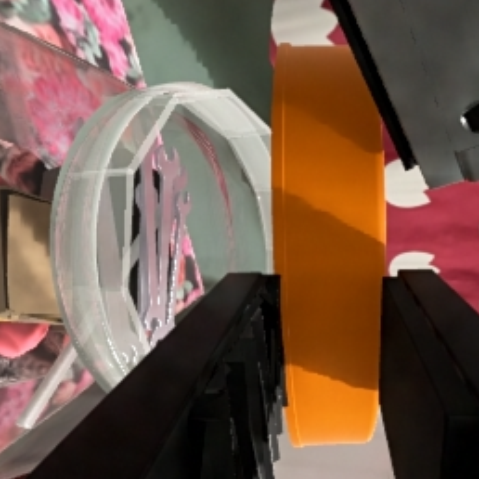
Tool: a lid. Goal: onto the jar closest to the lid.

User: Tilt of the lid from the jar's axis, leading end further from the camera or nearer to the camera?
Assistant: nearer

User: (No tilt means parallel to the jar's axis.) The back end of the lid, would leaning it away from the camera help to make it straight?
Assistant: No

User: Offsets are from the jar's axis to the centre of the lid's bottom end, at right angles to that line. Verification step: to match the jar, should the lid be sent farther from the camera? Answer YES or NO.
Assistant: YES

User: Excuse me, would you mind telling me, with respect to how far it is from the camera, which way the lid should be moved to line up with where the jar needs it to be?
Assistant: Farther from the camera
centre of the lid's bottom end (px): (294, 259)
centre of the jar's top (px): (244, 262)
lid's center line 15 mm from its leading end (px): (342, 258)
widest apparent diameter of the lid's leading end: 404 px
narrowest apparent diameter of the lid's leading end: 30 px
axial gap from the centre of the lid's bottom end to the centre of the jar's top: 19.6 mm
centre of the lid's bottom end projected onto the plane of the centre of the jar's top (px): (240, 259)
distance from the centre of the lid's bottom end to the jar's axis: 2.6 mm
